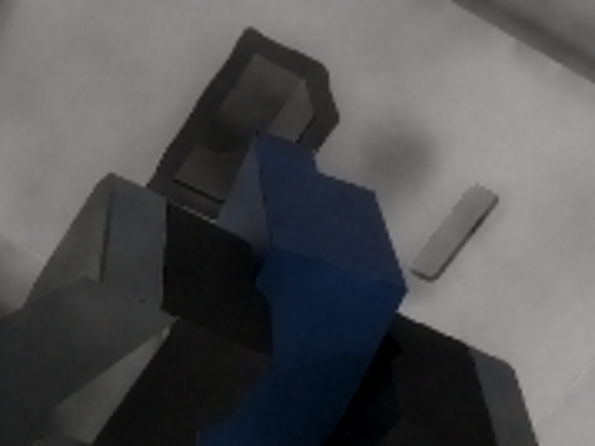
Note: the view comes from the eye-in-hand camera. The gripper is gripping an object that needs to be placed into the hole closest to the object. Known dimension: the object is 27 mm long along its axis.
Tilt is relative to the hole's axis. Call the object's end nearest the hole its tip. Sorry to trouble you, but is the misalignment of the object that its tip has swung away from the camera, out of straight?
Yes
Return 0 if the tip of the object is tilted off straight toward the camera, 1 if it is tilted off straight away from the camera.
1
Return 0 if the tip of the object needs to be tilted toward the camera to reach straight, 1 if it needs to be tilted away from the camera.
0
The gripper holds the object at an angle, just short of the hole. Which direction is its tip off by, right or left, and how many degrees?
Left, 2.2 degrees
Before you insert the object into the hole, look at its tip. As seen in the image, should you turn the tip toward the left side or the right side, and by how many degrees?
The right side, 2.2 degrees
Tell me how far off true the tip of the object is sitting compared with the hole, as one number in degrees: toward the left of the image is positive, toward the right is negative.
2.2°
